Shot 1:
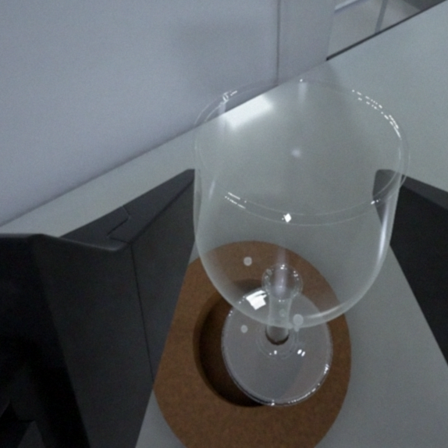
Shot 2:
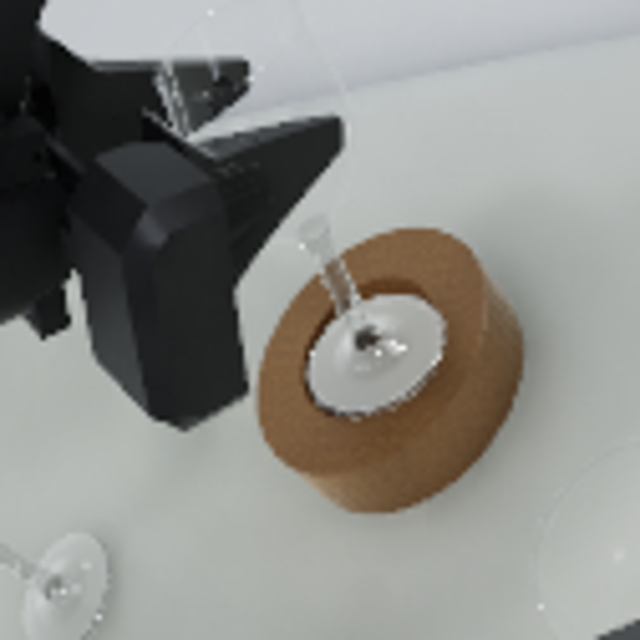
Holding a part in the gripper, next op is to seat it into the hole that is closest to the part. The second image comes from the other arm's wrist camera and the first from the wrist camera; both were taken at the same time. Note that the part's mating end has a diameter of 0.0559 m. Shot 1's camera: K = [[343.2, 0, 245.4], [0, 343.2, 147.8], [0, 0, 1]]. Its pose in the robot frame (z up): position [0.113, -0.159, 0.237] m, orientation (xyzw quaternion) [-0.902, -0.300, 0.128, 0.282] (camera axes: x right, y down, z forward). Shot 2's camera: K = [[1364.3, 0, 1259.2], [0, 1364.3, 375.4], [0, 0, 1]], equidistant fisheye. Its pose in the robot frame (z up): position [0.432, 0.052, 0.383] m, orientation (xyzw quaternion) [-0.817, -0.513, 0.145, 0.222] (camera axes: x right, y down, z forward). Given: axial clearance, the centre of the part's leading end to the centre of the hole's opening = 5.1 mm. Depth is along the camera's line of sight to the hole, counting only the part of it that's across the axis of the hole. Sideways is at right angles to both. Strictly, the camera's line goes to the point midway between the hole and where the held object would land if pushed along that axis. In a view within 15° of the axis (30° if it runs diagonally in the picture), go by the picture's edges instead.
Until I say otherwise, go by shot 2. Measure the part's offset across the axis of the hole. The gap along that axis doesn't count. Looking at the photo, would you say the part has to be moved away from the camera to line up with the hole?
Yes
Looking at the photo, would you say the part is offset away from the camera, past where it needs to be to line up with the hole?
No
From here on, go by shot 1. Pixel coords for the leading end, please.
(276, 340)
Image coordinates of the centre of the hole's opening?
(248, 337)
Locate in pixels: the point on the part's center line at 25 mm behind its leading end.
(278, 321)
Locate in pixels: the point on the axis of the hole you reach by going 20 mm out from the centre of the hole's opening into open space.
(246, 331)
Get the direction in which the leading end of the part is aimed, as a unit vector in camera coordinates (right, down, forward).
[0.03, 0.73, 0.69]
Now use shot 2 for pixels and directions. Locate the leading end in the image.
(377, 356)
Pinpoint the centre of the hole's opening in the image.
(366, 345)
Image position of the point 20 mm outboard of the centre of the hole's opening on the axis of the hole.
(338, 315)
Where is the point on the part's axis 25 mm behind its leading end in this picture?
(351, 309)
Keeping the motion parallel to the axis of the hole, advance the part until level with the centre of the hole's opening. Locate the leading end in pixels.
(384, 364)
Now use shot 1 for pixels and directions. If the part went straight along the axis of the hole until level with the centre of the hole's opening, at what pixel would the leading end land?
(276, 341)
